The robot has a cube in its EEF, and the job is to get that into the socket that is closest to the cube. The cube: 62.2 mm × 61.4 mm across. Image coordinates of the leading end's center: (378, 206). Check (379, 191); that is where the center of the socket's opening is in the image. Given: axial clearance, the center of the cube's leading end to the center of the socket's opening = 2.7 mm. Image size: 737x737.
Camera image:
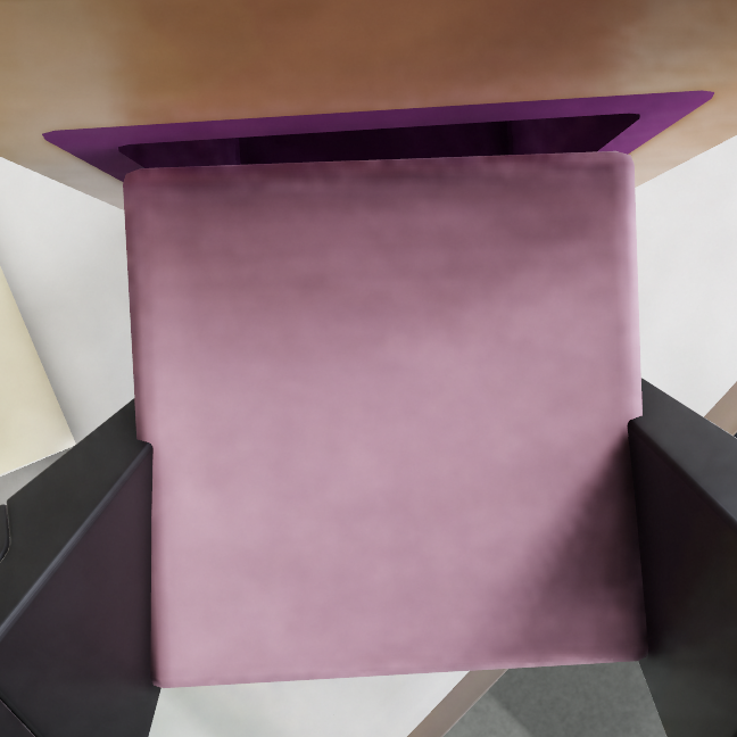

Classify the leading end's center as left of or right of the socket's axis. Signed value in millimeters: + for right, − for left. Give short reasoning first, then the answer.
Leading end at (378, 206), socket at (379, 191)
Gap along the axis ≈ 2.7 mm
Pushed straight in, it lands at (377, 191)
Its miss has a component of 2.9 px left
Scale that way ≈ 5.79 px/mm
Offset = 2.9 / 5.79 = 0.5 mm
Answer: -0.5
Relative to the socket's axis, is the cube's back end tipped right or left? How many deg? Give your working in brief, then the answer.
Leading end at (378, 206)
50 mm back along its center line: (390, 494)
If it were straight, that would be at (397, 495)
The difference has a component of 6.8 px left
At about 5.75 px/mm, that's 6.8 / 5.75 = 1.2 mm
Its back end leans asin(1.2 / 50) = 1° that way, so its leading end points right
Answer: Left, 1°
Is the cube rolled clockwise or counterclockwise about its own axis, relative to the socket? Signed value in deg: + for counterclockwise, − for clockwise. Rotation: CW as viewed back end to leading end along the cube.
-1
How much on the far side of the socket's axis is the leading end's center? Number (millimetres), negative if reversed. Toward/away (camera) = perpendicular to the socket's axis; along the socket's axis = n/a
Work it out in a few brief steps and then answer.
Leading end at (378, 206), socket at (379, 191)
Gap along the axis ≈ 2.7 mm
Pushed straight in, it lands at (377, 191)
Its miss has a component of 0.9 px towards the camera
Scale that way ≈ 1.34 px/mm
Offset = 0.9 / 1.34 = 0.7 mm
Answer: -0.7
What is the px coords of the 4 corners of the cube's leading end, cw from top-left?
(117, 164), (638, 145), (509, 227), (242, 238)
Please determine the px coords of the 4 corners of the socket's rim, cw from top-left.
(109, 145), (648, 112), (514, 215), (243, 232)
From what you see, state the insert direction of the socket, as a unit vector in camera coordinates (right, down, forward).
[-0.07, -1.00, -0.02]
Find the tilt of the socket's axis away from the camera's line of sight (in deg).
77°
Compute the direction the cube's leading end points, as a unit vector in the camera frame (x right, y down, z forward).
[-0.04, -1.00, -0.03]
